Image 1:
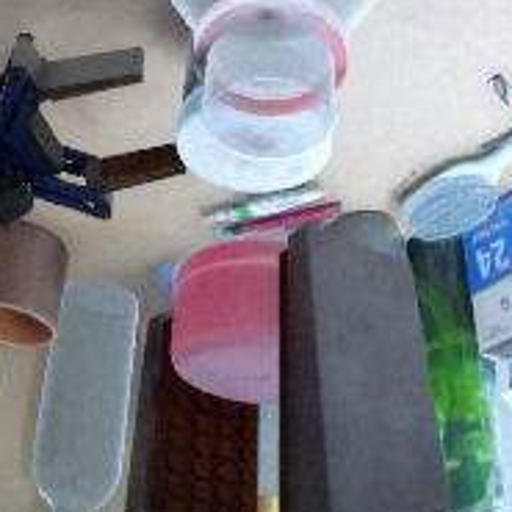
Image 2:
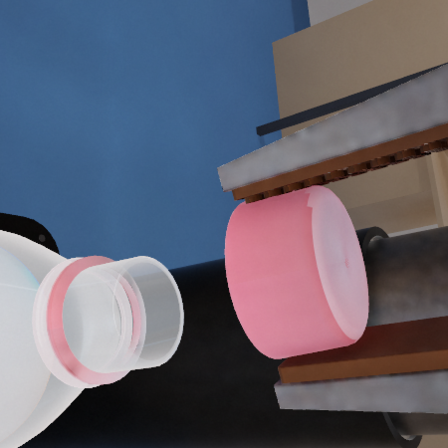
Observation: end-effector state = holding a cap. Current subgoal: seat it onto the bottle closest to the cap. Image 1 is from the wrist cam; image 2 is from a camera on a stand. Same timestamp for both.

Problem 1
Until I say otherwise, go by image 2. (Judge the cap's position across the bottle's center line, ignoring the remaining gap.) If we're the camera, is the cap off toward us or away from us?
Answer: toward us

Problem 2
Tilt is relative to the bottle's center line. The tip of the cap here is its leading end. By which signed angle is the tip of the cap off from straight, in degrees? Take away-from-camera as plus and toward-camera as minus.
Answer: -2°

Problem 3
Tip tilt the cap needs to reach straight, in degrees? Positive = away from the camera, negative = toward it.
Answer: +2°

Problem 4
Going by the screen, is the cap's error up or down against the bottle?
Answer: The error is up on the screen.

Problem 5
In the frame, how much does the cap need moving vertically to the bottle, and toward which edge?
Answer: 2 mm, toward the bottom edge
